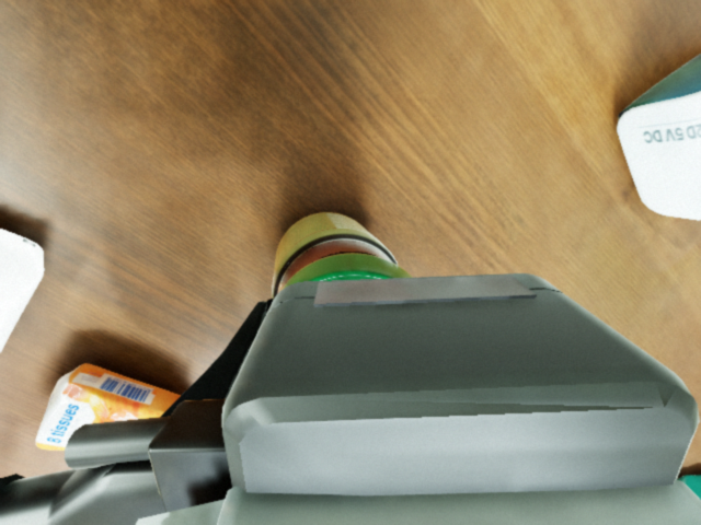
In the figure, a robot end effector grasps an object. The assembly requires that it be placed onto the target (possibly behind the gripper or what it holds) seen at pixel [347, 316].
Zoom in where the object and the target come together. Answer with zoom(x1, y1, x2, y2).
zoom(250, 190, 540, 480)
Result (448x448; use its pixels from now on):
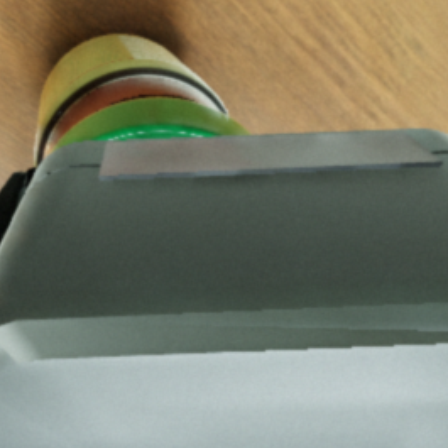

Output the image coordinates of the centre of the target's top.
(151, 194)

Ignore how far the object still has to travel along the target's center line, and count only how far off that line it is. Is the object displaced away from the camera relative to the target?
Yes

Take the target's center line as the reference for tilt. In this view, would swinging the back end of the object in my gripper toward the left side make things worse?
Yes

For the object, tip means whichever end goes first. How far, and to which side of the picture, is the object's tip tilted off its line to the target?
9.3° to the right

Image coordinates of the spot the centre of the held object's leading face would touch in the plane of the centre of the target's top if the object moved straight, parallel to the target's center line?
(151, 198)

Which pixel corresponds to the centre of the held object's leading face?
(157, 215)

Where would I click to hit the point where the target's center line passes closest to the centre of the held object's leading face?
(157, 210)

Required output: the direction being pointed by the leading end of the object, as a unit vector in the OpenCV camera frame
[-0.02, -0.34, 0.94]

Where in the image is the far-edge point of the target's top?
(182, 275)

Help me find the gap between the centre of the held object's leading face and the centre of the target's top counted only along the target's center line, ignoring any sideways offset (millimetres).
9.6 mm
